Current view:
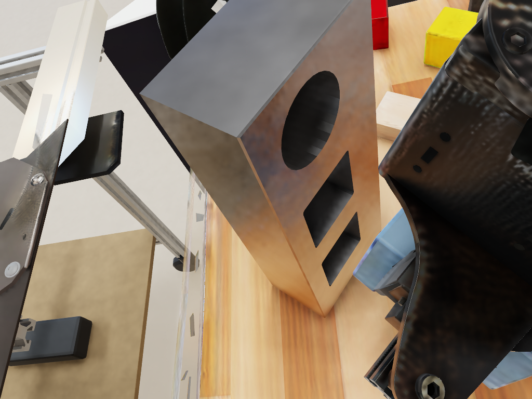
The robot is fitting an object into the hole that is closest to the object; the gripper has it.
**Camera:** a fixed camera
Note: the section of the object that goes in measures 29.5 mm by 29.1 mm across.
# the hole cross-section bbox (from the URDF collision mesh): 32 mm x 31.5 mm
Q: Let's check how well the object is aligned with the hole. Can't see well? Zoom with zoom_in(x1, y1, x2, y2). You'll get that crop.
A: zoom_in(280, 90, 510, 320)
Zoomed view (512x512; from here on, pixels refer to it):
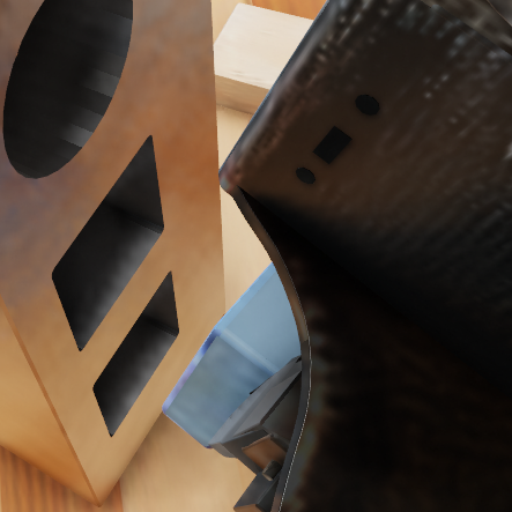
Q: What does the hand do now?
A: Swing the object's back end 12 degrees up in the image and 9 degrees toward the camera, pivoting on its leading end. Twist it 17 degrees counterclockwise, as seen from its back end. Move the object 2.1 mm up in the image. Then slide it straight in.
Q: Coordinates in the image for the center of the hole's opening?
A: (113, 248)
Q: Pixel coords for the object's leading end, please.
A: (230, 318)
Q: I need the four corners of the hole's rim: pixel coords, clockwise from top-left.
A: (151, 132), (165, 228), (79, 354), (50, 273)
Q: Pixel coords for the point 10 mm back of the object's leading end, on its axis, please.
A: (280, 356)
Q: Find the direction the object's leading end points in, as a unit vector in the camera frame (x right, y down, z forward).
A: [-0.74, -0.60, 0.31]
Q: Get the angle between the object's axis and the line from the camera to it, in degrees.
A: 87 degrees
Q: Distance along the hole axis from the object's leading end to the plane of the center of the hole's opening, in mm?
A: 24.1 mm
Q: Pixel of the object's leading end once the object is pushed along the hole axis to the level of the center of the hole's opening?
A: (109, 259)
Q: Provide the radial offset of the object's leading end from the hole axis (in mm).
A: 2.1 mm
